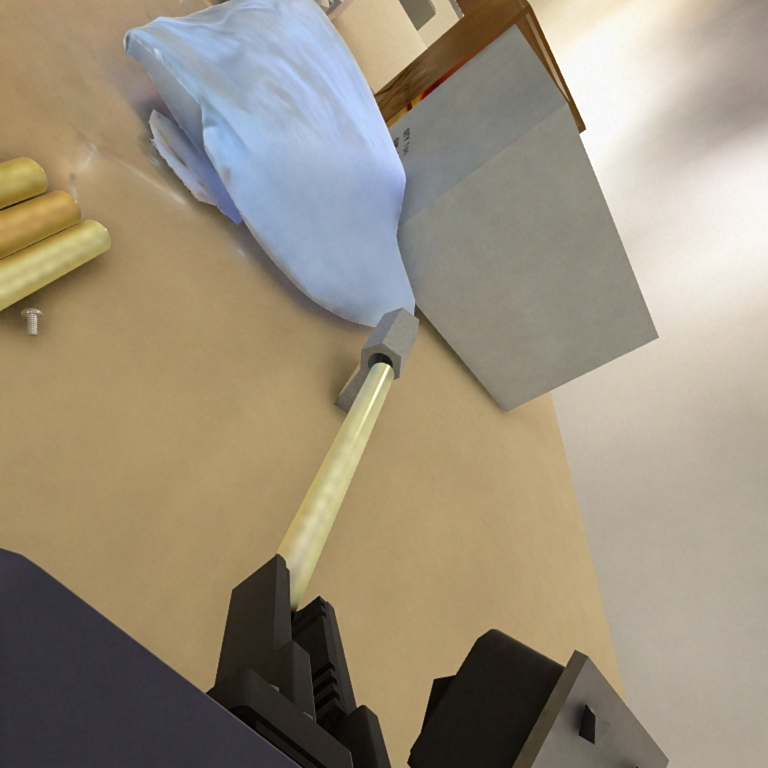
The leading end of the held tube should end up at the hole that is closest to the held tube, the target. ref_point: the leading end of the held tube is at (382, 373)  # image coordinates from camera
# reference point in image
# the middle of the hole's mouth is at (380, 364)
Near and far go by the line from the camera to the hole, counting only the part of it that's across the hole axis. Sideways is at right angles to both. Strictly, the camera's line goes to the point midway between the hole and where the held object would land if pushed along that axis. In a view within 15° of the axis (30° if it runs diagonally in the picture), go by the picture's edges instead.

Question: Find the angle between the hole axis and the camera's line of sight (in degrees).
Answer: 32 deg
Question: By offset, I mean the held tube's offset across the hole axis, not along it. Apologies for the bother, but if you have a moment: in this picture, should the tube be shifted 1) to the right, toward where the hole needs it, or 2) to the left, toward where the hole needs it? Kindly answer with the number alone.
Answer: 2
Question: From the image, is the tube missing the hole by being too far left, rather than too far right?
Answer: No
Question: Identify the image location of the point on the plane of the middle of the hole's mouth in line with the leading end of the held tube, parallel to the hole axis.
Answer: (388, 361)
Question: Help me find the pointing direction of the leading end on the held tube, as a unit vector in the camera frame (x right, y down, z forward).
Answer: [0.22, -0.49, 0.85]
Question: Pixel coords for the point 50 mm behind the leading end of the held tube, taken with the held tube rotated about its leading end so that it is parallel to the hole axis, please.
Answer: (354, 427)
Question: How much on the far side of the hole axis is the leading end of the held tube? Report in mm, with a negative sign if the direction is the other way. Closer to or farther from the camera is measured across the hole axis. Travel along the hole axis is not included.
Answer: -4.3
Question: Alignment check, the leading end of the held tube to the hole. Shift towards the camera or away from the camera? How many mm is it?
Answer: Away, 4.3 mm
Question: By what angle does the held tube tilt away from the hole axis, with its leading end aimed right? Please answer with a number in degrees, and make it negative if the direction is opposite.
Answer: -1
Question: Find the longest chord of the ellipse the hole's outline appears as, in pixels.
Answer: 26 px
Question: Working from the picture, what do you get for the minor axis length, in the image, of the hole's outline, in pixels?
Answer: 22 px
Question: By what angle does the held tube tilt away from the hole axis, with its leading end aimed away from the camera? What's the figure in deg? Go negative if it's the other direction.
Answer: 1
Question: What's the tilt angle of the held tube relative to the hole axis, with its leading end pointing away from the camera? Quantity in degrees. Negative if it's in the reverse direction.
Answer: 1
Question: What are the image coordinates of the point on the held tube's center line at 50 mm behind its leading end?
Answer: (357, 427)
